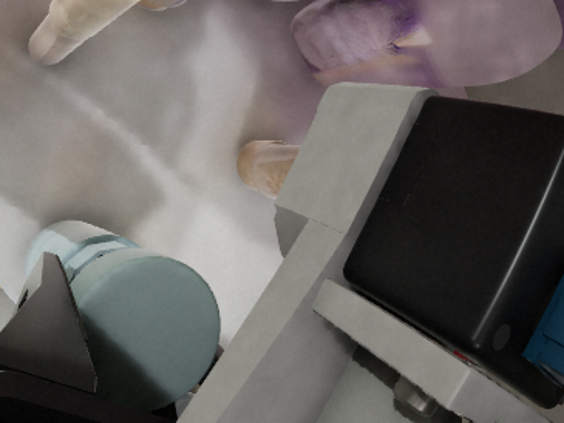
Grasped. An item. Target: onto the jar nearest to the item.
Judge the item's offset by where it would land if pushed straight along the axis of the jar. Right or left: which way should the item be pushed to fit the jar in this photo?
It should be pushed to the right.
